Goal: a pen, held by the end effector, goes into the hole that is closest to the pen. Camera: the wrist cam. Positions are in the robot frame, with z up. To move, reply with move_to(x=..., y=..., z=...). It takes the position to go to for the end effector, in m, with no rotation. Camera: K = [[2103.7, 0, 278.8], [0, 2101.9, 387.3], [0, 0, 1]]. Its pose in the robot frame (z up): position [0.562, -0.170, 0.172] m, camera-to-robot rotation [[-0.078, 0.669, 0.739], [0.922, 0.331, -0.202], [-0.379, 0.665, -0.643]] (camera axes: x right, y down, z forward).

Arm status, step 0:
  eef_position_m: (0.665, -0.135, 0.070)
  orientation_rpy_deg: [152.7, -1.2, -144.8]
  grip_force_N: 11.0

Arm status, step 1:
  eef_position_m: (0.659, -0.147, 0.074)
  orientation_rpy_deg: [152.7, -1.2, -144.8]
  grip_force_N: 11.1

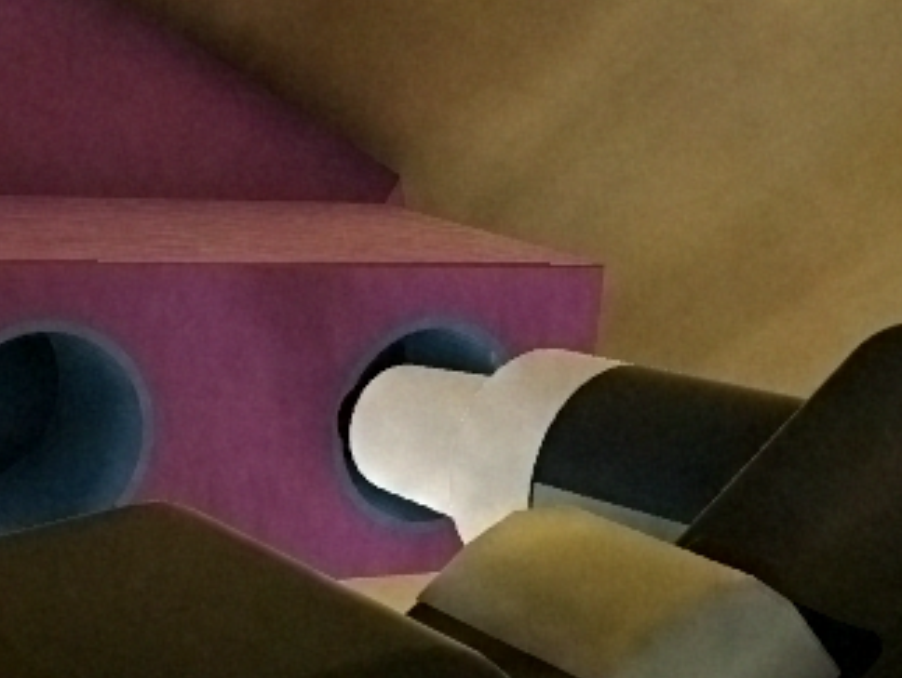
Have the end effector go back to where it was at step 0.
move_to(x=0.665, y=-0.135, z=0.070)
